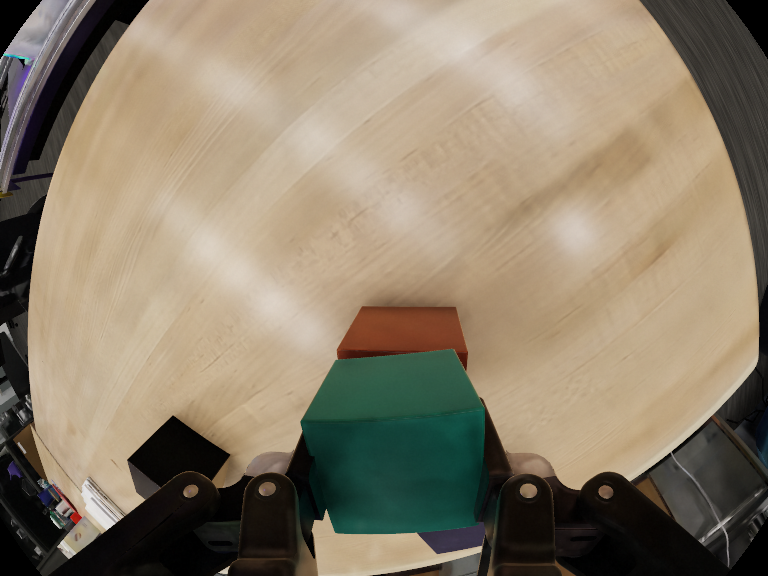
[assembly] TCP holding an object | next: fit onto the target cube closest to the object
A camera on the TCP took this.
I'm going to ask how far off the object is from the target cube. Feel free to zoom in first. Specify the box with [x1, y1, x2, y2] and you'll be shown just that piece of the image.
[220, 280, 490, 550]
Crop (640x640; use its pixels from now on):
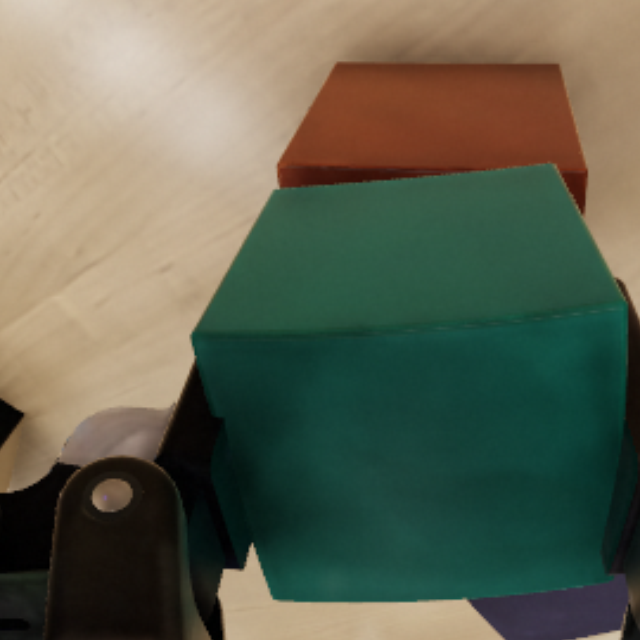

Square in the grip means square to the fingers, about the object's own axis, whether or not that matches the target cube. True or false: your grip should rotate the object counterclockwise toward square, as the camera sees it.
False
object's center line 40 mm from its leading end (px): (423, 463)
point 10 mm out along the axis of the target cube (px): (426, 332)
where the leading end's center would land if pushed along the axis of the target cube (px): (429, 283)

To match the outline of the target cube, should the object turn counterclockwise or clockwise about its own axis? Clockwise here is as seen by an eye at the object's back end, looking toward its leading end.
clockwise

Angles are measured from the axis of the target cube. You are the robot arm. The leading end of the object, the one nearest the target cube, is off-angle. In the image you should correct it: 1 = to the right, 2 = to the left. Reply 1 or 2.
1

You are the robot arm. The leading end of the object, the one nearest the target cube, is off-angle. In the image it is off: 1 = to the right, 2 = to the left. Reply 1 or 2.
2

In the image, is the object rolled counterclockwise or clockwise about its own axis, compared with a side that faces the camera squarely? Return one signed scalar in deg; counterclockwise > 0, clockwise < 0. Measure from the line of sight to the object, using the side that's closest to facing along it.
7
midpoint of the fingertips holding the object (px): (427, 321)
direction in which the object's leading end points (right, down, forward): [0.06, -0.13, 0.99]
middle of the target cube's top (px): (431, 295)
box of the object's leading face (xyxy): [271, 159, 565, 413]

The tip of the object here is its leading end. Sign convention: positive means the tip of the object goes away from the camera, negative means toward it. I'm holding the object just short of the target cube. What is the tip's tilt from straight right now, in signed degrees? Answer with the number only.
9

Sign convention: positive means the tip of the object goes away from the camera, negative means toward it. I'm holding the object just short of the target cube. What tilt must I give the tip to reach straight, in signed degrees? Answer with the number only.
-9

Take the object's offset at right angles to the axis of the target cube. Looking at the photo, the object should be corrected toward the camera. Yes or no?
No

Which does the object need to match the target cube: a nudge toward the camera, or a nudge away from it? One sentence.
It needs a nudge away from the camera.
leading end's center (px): (427, 301)
